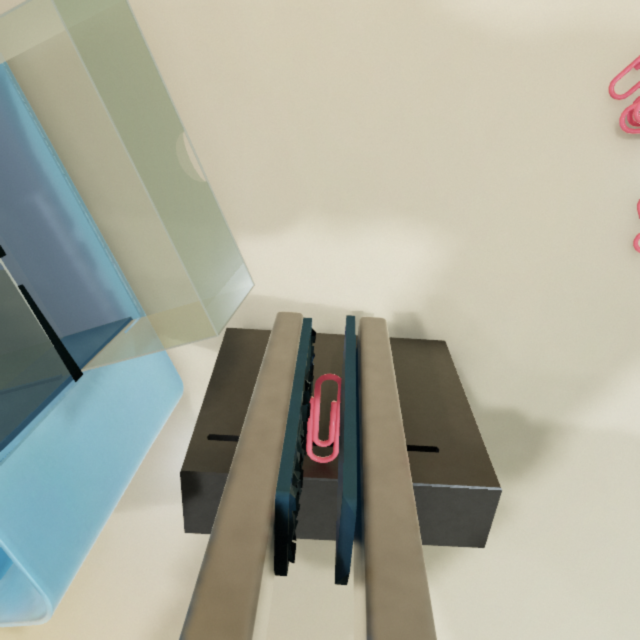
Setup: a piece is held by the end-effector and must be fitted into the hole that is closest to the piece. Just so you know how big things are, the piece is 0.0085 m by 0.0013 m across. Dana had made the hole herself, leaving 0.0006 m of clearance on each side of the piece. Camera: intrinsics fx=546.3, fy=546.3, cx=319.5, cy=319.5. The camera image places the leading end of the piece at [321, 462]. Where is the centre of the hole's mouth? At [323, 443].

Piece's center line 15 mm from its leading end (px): [324, 419]
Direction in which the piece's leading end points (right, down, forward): [-0.04, 0.84, 0.54]
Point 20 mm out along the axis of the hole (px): [329, 384]

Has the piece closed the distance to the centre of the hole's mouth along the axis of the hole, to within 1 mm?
Yes
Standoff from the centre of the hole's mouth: 0.7 mm
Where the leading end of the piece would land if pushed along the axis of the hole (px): [321, 464]
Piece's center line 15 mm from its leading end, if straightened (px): [325, 416]

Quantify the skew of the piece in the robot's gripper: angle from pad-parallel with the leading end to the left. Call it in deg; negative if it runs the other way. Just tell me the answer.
0

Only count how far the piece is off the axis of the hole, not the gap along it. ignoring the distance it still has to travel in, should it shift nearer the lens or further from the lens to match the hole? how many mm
further from the lens, 8.1 mm

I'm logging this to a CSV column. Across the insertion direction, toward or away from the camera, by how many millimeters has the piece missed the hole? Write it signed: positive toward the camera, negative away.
8.1

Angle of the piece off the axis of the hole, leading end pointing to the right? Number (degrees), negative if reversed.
1

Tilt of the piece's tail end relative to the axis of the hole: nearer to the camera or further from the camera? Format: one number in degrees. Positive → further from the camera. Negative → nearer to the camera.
-4

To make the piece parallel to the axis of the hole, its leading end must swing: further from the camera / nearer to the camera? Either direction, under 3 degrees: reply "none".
Nearer
